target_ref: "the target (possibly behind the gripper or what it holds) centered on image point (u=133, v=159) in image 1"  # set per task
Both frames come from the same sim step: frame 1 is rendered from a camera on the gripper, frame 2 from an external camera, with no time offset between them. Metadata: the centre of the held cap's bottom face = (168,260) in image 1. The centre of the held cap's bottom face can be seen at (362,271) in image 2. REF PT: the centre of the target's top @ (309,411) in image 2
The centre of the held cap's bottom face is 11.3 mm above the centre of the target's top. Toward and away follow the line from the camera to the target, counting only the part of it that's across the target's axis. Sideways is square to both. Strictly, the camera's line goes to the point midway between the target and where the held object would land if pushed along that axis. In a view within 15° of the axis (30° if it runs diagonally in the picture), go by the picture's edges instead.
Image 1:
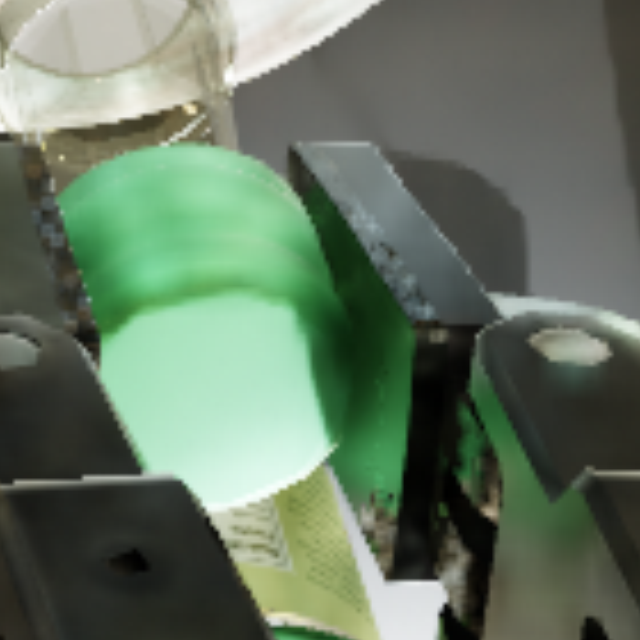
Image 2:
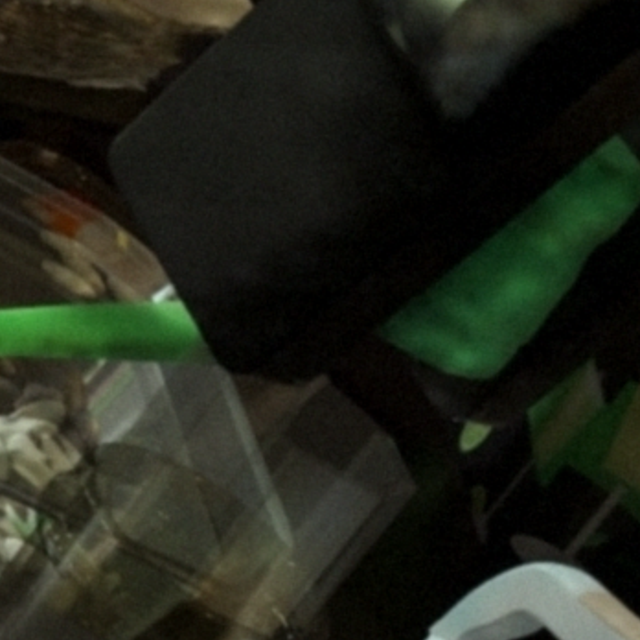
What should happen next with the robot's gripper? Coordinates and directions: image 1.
Shift the held cap 3.2 mm toward the camera. Then slide it straight on.
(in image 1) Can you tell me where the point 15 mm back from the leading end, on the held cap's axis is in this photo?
(199,374)
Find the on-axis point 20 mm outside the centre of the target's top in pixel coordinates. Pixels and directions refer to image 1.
(169,299)
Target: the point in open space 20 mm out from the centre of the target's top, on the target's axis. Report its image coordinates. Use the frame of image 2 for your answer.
(467,206)
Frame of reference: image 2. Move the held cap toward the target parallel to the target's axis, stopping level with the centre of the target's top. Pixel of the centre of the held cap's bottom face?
(275,385)
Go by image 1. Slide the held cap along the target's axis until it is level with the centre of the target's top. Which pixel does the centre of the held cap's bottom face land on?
(148,184)
